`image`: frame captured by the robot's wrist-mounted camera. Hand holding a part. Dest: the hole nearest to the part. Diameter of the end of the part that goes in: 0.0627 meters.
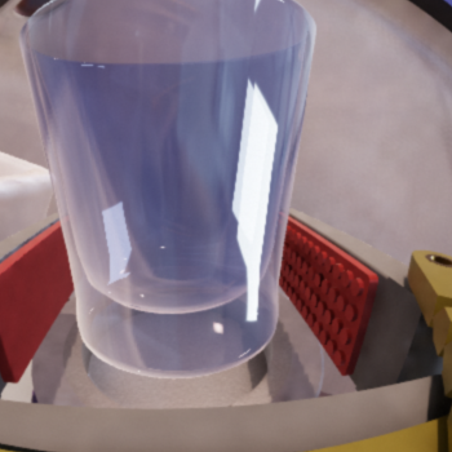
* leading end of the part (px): (177, 315)
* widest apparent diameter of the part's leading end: 194 px
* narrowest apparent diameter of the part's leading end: 107 px
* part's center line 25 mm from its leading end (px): (175, 241)
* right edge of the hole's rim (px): (270, 333)
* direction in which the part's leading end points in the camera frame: [0.03, 0.91, 0.42]
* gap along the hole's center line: 8.1 mm
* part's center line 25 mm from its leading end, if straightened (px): (175, 245)
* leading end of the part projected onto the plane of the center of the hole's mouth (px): (177, 334)
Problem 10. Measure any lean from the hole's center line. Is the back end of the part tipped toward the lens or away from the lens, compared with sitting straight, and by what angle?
Away from the lens, 7°
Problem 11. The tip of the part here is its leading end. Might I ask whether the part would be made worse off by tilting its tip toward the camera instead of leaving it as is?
Yes
